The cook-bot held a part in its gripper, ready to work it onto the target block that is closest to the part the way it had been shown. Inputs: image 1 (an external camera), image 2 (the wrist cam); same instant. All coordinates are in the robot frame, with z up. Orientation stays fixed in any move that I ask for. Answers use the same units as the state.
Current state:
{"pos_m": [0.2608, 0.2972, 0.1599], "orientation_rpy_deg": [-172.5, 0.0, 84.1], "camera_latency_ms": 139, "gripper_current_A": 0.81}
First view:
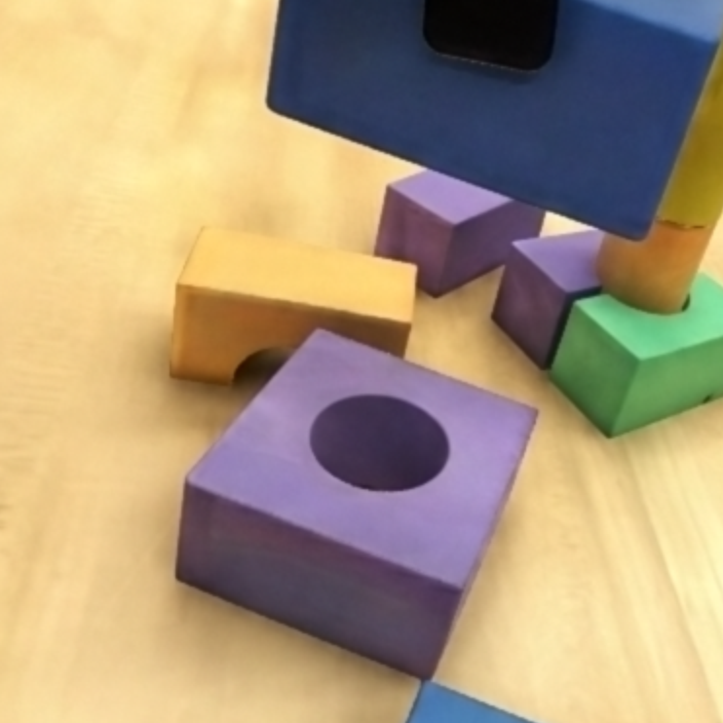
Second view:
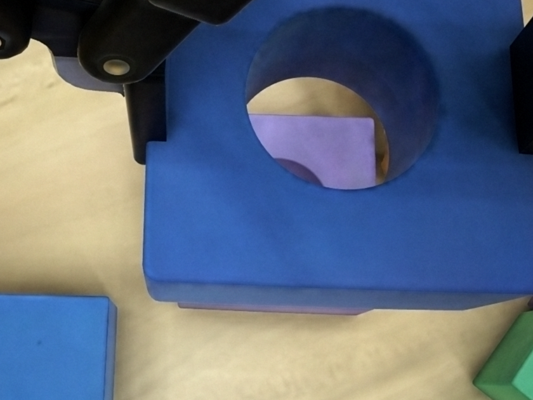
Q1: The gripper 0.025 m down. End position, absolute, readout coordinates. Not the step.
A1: [0.2608, 0.2972, 0.1349]

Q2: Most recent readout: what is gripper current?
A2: 0.81 A
